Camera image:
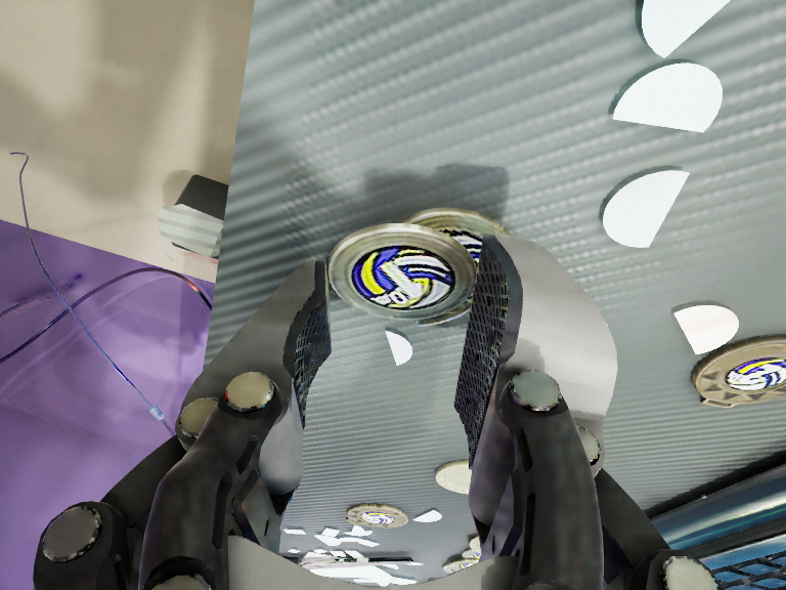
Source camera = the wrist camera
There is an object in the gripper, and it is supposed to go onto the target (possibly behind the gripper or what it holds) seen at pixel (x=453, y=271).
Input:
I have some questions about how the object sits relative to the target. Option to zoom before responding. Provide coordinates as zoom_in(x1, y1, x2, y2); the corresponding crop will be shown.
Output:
zoom_in(180, 0, 650, 470)
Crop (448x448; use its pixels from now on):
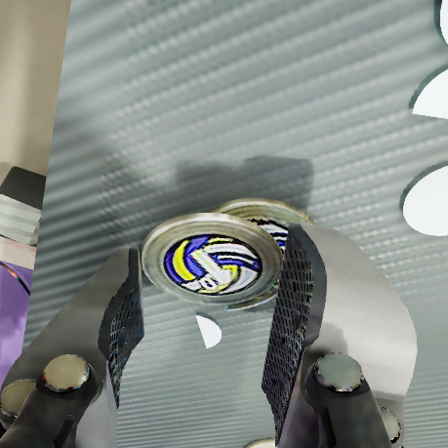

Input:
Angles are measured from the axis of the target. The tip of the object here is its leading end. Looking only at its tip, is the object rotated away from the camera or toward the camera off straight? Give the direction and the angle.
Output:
Toward the camera, 6.1°

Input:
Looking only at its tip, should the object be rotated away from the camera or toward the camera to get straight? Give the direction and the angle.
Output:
Away from the camera, 6.1°

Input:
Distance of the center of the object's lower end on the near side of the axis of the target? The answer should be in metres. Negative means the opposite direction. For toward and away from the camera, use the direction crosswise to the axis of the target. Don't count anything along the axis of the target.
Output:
0.0019

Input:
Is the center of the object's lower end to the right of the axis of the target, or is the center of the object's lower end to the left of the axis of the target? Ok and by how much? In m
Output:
left, 0.0127 m

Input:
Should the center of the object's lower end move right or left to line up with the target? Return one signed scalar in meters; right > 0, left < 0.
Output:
0.0127
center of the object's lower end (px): (215, 265)
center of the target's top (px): (260, 258)
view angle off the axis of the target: 45.1 deg
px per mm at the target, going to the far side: 2.4
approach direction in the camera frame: [0.09, -0.74, 0.67]
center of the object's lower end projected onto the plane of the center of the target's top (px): (217, 251)
